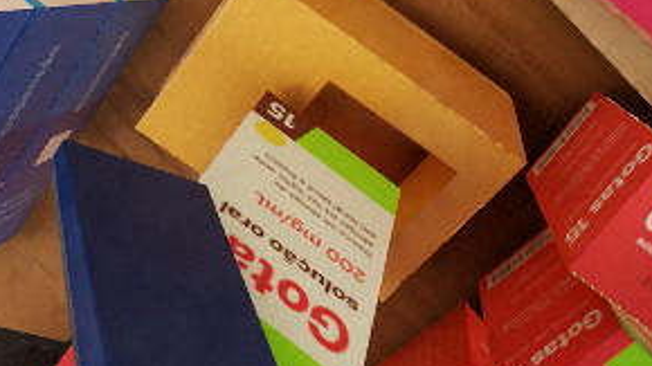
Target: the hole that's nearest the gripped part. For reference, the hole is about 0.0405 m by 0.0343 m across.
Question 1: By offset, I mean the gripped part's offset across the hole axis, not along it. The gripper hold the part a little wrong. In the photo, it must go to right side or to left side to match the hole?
Right side
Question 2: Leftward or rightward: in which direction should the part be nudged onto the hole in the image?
Rightward
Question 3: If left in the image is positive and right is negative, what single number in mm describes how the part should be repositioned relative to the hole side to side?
-13.4 mm
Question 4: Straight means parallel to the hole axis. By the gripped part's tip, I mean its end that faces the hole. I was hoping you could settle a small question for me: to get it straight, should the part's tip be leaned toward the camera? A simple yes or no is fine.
Yes
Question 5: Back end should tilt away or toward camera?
away
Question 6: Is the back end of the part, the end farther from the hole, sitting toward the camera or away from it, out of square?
Toward the camera
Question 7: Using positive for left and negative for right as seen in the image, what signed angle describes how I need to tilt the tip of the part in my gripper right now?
5°
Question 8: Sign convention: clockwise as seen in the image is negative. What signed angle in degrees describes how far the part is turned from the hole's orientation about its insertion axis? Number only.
2
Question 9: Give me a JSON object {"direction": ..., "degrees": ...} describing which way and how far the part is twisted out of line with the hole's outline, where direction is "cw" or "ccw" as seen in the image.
{"direction": "ccw", "degrees": 2}
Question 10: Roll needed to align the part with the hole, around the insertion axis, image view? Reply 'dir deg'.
cw 2
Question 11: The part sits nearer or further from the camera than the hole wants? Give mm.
Nearer, 1.8 mm.
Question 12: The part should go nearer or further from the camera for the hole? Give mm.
Further, 1.8 mm.
